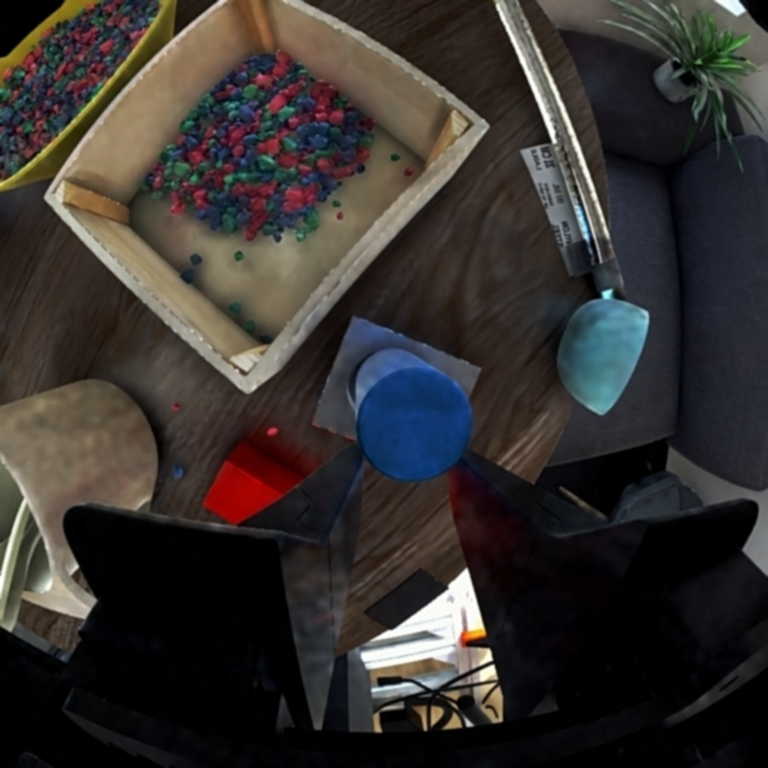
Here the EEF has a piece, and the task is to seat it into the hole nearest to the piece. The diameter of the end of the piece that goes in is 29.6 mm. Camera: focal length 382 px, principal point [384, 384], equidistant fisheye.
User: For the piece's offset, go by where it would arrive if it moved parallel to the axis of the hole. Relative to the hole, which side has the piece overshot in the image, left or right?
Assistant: Right

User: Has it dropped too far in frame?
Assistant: No
